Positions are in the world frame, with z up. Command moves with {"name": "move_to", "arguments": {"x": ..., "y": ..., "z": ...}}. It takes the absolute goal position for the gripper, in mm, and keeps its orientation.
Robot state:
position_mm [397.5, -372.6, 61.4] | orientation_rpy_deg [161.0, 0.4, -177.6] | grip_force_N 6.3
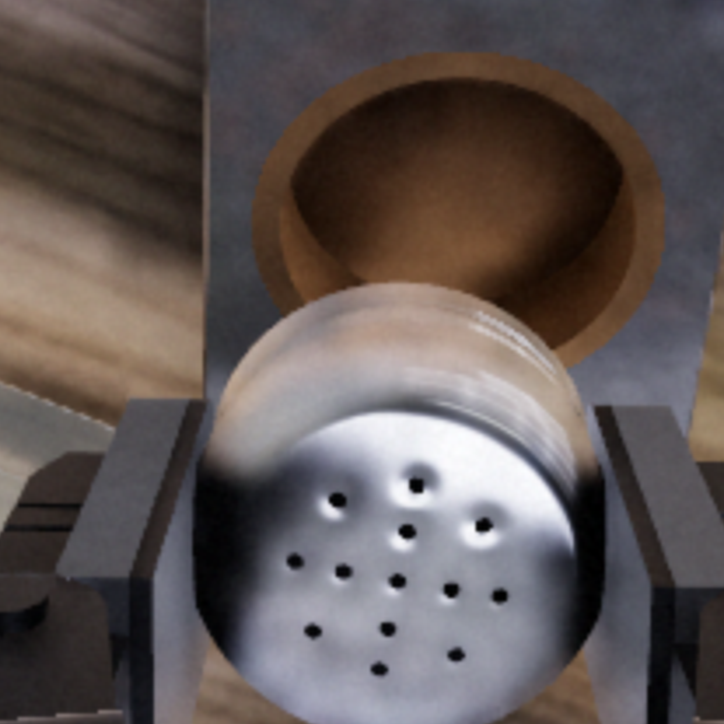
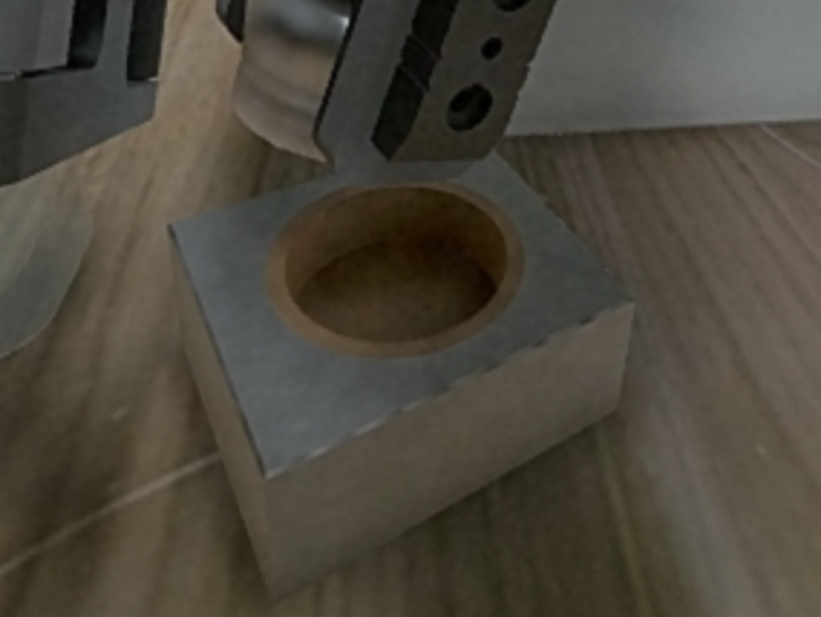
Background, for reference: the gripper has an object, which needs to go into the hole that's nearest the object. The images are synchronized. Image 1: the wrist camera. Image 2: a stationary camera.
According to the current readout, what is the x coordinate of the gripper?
397.5
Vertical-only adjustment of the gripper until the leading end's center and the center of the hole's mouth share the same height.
{"name": "move_to", "arguments": {"x": 397.5, "y": -372.6, "z": 34.6}}
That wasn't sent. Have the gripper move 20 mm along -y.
{"name": "move_to", "arguments": {"x": 397.5, "y": -392.6, "z": 61.4}}
